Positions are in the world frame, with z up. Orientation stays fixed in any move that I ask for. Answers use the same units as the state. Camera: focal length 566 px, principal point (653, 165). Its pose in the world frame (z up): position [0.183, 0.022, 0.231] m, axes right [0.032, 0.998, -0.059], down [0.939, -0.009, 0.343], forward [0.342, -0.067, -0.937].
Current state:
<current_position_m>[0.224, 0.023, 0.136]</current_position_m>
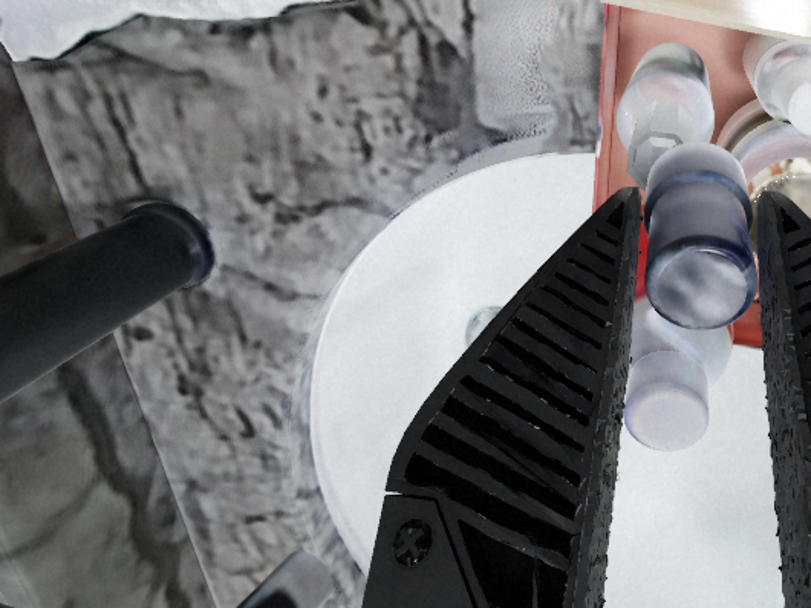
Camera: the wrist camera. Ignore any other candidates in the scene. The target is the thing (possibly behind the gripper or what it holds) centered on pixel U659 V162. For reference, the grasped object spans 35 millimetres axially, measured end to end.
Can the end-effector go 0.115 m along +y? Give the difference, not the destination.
[0.000, 0.115, 0.000]
